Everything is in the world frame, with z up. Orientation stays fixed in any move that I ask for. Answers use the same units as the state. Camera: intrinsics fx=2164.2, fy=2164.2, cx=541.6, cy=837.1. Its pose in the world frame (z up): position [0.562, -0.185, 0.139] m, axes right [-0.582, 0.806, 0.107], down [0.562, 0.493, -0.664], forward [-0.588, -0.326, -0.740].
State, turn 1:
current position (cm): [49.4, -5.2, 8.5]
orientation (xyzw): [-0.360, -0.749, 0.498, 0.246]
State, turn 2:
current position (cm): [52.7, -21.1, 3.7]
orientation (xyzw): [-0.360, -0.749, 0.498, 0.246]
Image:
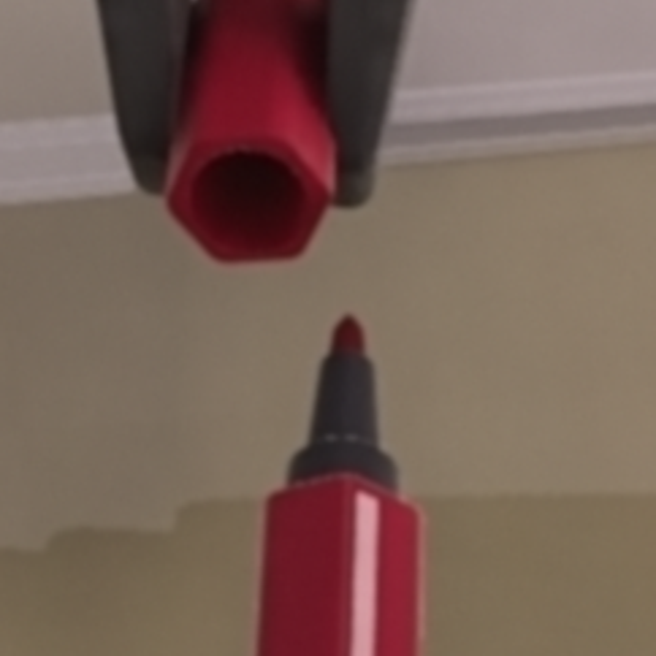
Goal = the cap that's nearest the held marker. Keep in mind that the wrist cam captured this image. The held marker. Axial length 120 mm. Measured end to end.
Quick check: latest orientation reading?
[-0.360, -0.749, 0.498, 0.246]
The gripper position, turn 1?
[49.4, -5.2, 8.5]
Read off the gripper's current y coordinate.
-21.1 cm
